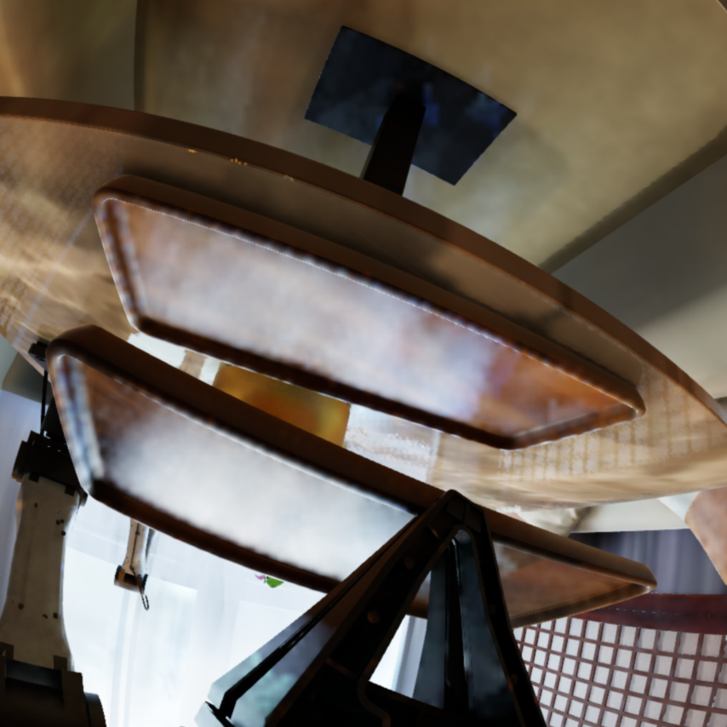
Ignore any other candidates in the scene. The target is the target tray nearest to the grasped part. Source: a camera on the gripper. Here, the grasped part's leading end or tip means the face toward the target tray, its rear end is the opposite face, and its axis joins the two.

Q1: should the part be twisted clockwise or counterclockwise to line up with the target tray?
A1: counterclockwise
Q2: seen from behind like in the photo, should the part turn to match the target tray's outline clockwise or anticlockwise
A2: anticlockwise
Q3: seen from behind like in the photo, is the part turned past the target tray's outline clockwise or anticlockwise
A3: clockwise
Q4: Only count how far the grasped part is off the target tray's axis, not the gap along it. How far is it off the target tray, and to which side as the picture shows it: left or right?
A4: 15.3 mm to the right
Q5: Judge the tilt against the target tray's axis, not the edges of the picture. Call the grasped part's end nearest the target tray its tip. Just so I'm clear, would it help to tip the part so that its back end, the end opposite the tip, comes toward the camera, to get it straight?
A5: No
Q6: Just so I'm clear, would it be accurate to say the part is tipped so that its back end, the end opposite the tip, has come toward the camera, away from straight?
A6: Yes
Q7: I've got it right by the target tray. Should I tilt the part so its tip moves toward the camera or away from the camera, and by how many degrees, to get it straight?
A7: Tip toward the camera, 21°
